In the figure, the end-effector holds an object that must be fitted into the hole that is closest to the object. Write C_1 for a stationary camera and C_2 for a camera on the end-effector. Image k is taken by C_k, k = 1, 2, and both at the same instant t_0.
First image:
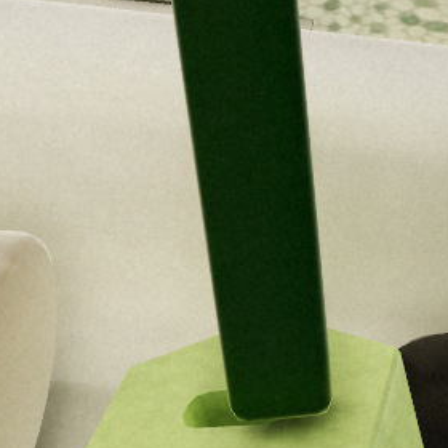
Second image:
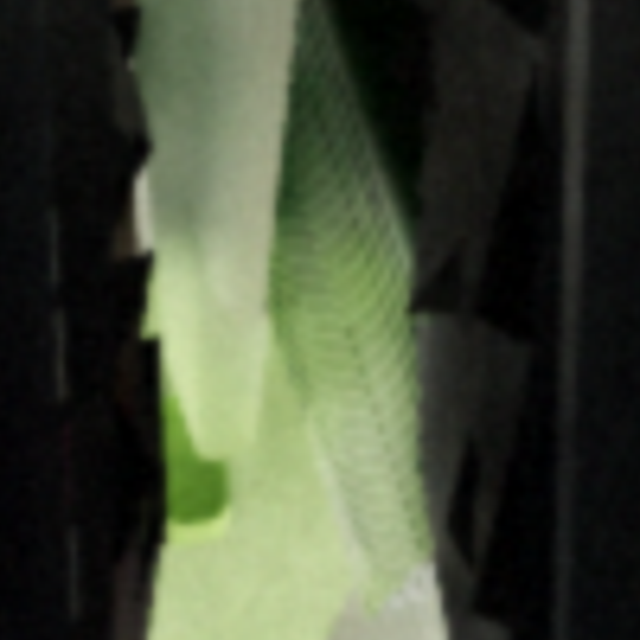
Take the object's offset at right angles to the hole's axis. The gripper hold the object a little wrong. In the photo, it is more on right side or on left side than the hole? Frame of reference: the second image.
Right side

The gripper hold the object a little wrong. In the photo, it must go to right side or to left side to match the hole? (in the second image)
Left side

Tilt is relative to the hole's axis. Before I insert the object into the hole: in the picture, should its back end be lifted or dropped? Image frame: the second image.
Dropped

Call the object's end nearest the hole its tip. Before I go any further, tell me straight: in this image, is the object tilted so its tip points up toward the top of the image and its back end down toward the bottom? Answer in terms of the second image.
No

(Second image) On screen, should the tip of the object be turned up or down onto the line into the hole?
up

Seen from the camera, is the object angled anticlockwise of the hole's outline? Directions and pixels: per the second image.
Yes

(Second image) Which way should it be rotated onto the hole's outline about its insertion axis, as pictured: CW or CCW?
CW

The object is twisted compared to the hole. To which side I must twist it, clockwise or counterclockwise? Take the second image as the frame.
Clockwise

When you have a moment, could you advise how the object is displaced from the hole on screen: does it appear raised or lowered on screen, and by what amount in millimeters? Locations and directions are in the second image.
Raised, 5.0 mm

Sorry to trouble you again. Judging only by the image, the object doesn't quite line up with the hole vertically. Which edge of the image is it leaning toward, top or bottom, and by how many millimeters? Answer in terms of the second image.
Top, 5.0 mm

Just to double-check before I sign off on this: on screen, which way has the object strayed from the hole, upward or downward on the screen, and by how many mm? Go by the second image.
Upward, 5.0 mm
